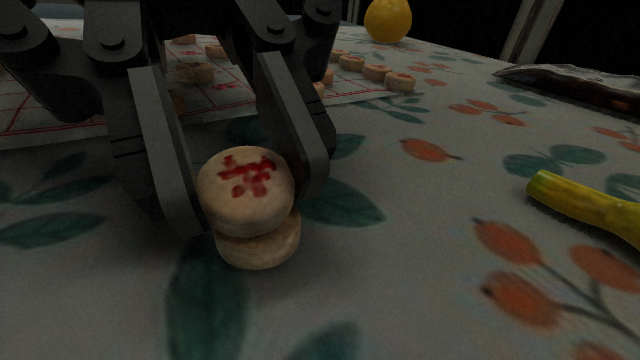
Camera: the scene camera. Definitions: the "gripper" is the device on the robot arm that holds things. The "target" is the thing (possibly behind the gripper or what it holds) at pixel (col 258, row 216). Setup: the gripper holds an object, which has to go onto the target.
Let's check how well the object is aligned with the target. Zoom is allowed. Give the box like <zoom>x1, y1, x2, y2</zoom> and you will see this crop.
<zoom>140, 120, 330, 310</zoom>
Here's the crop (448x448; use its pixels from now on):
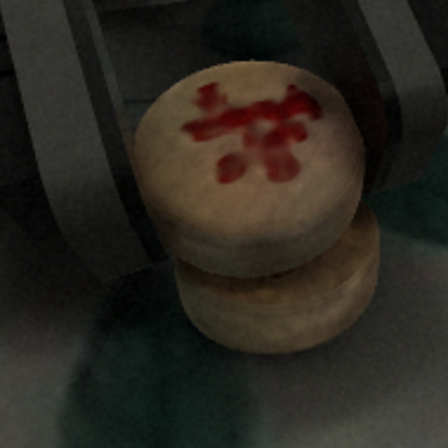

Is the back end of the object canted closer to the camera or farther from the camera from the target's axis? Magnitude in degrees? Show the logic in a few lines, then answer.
Lower end at (257, 186)
10 mm back along its center line: (250, 134)
If it were straight, that would be at (252, 115)
The difference has a component of 15.0 px closer to the camera
At about 5.08 px/mm, that's 15.0 / 5.08 = 3.0 mm
Its back end leans asin(3.0 / 10) = 17° that way, so its lower end points farther from the camera
So: closer, 17 degrees

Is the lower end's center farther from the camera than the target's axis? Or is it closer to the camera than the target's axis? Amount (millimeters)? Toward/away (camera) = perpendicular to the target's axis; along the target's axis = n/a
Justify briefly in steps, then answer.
Lower end at (257, 186), target at (278, 226)
Gap along the axis ≈ 5.1 mm
Pushed straight on, it lands at (259, 219)
Its miss has a component of 8.9 px farther from the camera
Scale that way ≈ 5.45 px/mm
Offset = 8.9 / 5.45 = 1.6 mm
So: farther, 1.6 mm

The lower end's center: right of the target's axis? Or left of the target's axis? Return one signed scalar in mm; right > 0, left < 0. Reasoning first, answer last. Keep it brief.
Lower end at (257, 186), target at (278, 226)
Gap along the axis ≈ 5.1 mm
Pushed straight on, it lands at (259, 219)
Its miss has a component of 18.6 px left
Scale that way ≈ 8.39 px/mm
Offset = 18.6 / 8.39 = 2.2 mm
So: -2.2

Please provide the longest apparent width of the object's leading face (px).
215 px

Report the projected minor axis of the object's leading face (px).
173 px

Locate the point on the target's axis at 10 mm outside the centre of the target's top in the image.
(275, 160)

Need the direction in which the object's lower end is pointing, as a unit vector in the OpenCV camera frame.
[-0.12, 0.61, 0.78]

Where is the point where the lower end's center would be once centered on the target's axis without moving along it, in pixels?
(276, 193)

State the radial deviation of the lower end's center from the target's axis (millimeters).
2.7 mm
